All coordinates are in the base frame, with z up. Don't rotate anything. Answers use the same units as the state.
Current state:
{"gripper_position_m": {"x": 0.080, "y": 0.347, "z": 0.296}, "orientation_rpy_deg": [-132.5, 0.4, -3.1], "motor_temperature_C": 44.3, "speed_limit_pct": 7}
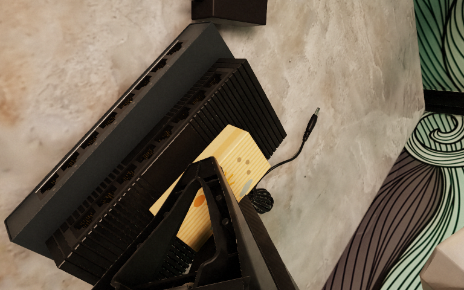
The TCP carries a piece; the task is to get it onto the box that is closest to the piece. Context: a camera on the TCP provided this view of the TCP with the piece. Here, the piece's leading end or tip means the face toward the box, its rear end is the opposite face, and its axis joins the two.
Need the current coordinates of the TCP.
{"x": 0.080, "y": 0.347, "z": 0.296}
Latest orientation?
[-132.5, 0.4, -3.1]
